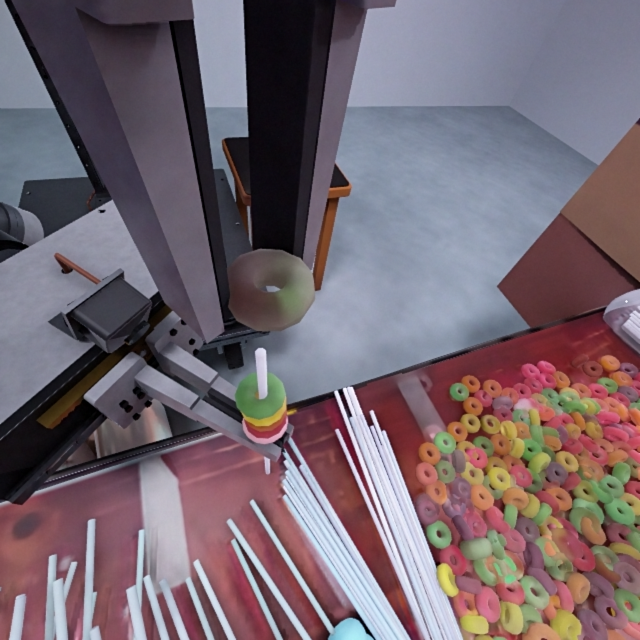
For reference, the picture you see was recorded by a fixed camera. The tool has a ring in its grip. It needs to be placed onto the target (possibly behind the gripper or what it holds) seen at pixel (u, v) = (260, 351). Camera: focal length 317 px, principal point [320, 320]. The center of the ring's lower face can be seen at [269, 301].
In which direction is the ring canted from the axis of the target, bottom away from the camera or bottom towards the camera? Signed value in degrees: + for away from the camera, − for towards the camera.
0
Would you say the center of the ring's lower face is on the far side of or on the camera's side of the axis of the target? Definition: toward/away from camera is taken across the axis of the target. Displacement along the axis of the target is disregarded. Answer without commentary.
Camera's side
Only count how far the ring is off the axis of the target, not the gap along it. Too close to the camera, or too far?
Too close.
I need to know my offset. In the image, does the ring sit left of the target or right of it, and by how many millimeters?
Right of it, 2.2 mm
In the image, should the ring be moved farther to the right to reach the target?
No
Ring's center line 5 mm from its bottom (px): [269, 284]
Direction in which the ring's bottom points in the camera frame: [-0.14, 0.59, 0.80]
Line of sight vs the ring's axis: 39°
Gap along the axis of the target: 29.1 mm
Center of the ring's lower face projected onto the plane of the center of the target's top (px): [268, 366]
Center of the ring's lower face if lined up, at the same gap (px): [258, 283]
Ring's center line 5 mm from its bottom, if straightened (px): [269, 284]
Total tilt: 1°
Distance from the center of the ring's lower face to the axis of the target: 5.3 mm
